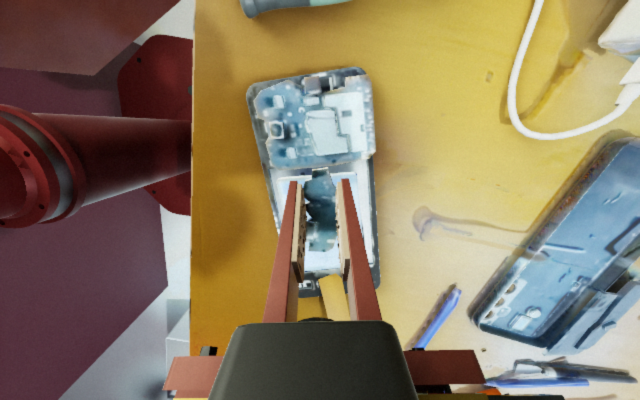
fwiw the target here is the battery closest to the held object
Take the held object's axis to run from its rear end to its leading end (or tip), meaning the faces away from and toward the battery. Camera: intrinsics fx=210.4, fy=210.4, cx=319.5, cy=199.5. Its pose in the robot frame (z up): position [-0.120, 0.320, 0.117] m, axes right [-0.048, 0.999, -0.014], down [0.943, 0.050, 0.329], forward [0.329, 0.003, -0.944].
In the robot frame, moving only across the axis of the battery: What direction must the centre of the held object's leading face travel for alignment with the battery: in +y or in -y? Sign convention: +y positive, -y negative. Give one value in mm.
2
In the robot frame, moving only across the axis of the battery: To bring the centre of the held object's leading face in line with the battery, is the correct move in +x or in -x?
+x
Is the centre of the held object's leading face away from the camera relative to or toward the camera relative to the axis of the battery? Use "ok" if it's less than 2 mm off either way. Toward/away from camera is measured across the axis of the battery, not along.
Toward
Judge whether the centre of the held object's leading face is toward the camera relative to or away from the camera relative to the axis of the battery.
Toward
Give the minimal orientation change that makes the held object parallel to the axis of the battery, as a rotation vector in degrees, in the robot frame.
[0, -1, 0]
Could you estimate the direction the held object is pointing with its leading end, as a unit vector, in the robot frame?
[-0.02, -0.01, -1.00]
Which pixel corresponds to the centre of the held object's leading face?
(322, 211)
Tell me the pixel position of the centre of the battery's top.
(323, 225)
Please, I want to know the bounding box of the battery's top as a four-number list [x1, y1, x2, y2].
[275, 167, 365, 273]
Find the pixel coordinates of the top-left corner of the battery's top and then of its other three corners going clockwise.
(275, 179), (356, 167), (365, 265), (296, 273)
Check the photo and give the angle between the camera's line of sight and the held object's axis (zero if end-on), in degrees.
24 degrees
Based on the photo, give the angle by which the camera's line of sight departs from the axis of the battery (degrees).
26 degrees
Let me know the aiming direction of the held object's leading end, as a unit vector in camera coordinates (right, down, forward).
[0.01, -0.35, 0.94]
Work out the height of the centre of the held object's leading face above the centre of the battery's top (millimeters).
29 mm
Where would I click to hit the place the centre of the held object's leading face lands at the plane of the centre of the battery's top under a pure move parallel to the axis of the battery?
(322, 195)
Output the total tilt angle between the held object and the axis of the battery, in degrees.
1 degree
